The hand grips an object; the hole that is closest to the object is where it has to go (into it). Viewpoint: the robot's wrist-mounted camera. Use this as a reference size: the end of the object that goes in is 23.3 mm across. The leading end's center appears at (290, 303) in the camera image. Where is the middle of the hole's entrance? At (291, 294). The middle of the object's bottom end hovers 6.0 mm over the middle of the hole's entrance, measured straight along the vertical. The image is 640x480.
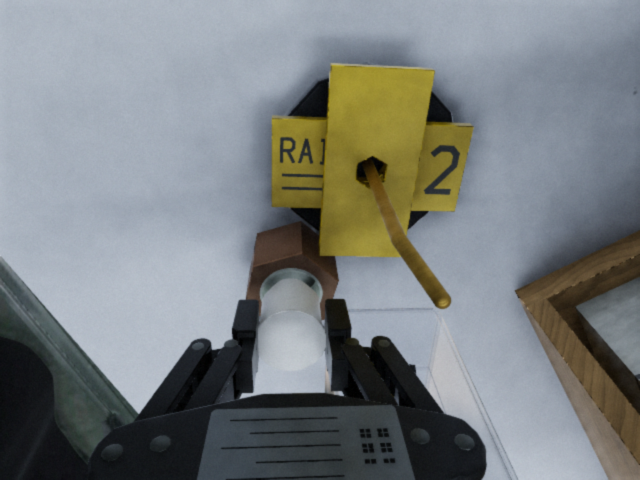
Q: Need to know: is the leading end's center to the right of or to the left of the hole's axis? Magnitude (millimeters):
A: 0.2 mm left
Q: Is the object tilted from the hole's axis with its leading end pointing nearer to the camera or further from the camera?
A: further
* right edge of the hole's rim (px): (319, 293)
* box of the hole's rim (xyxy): [262, 270, 319, 316]
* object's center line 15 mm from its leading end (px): (290, 324)
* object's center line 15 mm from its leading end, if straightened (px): (290, 328)
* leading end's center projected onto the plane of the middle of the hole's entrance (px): (290, 295)
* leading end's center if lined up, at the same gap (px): (291, 303)
